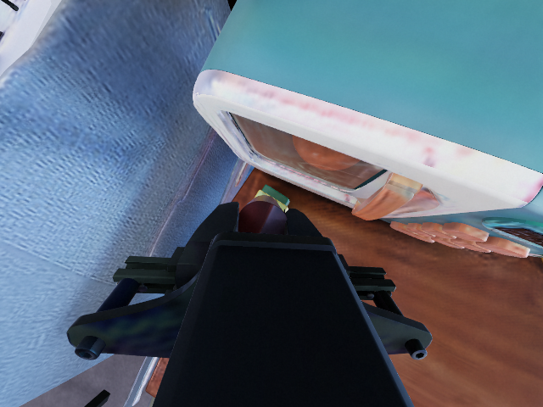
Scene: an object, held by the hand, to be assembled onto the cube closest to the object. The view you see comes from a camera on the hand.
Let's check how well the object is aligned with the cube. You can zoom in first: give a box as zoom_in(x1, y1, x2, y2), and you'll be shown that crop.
zoom_in(190, 150, 300, 260)
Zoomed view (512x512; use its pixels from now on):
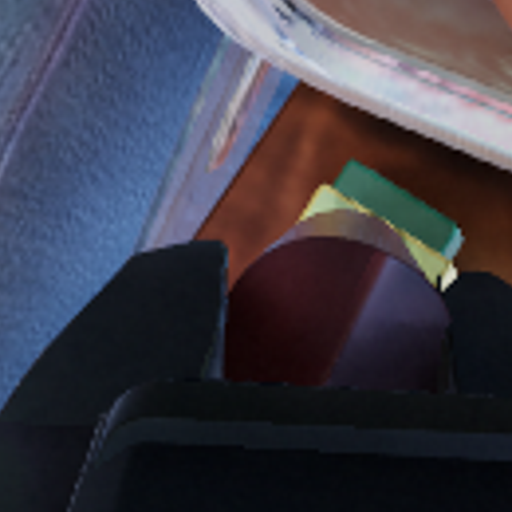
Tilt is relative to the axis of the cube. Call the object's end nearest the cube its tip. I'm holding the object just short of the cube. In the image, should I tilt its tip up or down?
Down
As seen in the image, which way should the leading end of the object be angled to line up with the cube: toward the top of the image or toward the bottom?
bottom
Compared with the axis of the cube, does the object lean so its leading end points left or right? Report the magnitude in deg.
left, 8°
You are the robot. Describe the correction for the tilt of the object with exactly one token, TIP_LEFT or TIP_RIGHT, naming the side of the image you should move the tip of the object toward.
TIP_RIGHT
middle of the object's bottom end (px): x=342, y=282
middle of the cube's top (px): x=346, y=286
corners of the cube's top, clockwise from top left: x=321, y=179, x=455, y=262, x=371, y=396, x=240, y=310
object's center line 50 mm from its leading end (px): x=336, y=329
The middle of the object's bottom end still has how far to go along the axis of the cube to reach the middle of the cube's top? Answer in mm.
Hard to tell from nearly end-on: about 0 to 14 mm. A side view would settle it.
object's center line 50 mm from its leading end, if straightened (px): x=281, y=260
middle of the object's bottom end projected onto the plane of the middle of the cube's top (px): x=347, y=284
